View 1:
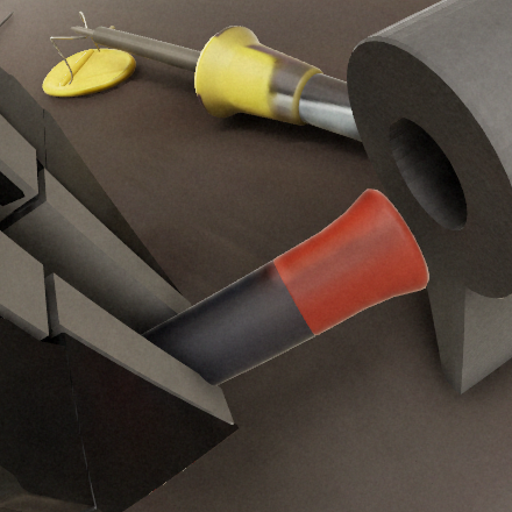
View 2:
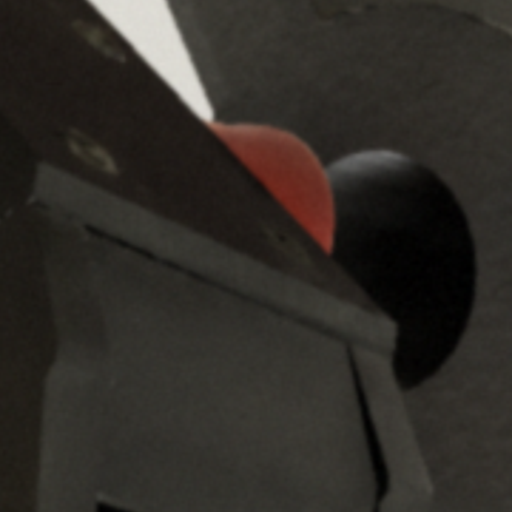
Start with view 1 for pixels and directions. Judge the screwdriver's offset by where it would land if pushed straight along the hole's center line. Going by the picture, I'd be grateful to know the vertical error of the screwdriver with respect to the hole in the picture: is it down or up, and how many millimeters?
Down, 5.4 mm
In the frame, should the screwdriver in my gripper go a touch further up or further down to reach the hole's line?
up
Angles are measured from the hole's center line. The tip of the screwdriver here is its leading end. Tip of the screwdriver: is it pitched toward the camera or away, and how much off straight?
Toward, 5.2°
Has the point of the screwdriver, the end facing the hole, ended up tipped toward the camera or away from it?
Toward the camera
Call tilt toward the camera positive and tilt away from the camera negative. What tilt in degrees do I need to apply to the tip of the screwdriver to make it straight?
-5.2°
